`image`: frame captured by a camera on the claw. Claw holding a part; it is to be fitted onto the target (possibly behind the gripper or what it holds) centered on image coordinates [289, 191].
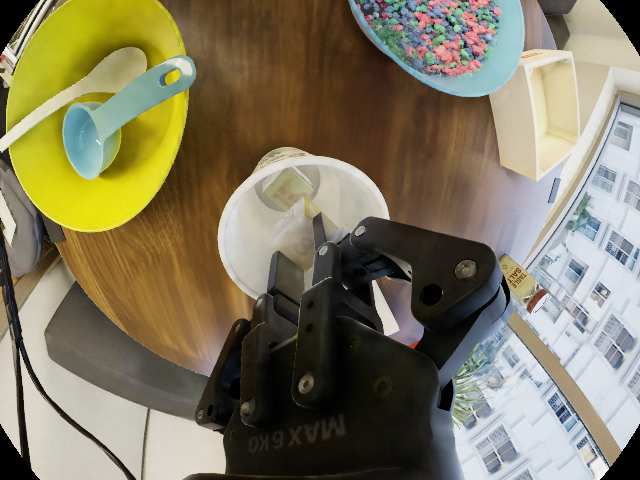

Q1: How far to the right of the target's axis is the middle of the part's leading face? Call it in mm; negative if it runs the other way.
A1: +2.9
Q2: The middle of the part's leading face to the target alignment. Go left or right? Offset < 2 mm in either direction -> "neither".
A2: Left
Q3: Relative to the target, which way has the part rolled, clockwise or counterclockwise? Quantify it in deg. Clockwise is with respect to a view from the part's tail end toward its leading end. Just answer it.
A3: 0°
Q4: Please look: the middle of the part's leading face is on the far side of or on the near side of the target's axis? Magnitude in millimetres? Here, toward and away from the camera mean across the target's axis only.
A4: 12.7 mm to the far side
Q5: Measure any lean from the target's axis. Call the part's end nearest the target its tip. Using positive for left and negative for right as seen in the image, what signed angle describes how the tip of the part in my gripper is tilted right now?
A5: -9°
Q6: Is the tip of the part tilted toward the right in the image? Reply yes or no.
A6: yes
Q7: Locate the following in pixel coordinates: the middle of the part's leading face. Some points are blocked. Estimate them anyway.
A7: x=304, y=222
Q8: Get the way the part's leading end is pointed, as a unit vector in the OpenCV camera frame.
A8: [-0.06, -0.52, 0.85]
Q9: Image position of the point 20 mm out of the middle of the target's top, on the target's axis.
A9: x=292, y=200
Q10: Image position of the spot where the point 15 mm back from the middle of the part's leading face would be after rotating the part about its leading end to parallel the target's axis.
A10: x=308, y=233
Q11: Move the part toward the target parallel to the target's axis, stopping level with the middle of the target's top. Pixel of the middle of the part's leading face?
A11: x=297, y=204
